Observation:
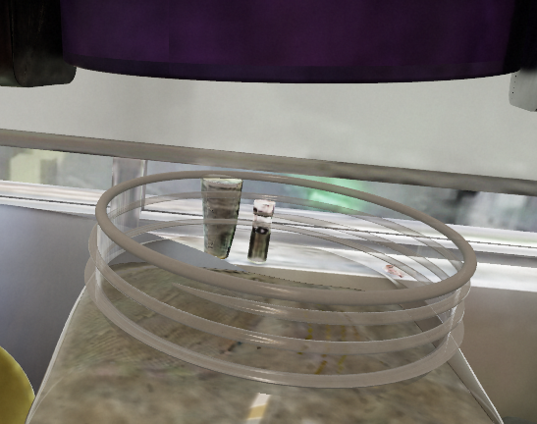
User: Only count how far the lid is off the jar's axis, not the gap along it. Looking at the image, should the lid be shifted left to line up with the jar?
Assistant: No
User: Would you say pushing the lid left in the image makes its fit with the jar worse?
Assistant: Yes
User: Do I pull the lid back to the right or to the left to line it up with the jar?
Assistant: right
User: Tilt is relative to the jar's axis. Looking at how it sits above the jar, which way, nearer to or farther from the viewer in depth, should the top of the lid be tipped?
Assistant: Away from the viewer
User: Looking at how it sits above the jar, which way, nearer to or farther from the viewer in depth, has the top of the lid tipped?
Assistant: Toward the viewer
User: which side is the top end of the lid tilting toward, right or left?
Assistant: left
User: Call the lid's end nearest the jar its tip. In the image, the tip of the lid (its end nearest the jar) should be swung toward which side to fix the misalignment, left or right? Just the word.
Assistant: left
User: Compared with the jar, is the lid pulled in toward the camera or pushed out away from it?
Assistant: Pulled in
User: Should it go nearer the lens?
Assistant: No
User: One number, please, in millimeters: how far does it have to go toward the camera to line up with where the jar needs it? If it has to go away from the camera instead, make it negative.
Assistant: -1.3 mm
